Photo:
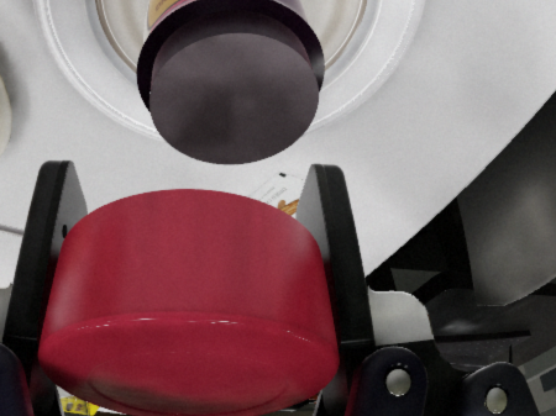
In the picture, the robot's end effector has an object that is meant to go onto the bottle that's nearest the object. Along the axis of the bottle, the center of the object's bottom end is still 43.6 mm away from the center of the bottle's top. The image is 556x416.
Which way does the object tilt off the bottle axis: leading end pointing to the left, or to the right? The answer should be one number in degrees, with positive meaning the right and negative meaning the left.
+1

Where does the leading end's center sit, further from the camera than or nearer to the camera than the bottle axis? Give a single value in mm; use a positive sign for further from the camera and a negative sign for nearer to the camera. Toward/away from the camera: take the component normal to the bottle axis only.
+5

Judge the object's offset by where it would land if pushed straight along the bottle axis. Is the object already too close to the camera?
No

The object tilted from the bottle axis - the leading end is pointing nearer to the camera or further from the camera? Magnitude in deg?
5° further
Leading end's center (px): [190, 279]
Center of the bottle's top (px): [235, 107]
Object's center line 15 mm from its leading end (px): [188, 351]
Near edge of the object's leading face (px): [177, 187]
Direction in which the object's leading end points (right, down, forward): [0.01, -0.65, 0.76]
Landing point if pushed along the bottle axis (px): [189, 123]
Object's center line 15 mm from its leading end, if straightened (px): [191, 353]
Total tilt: 6°
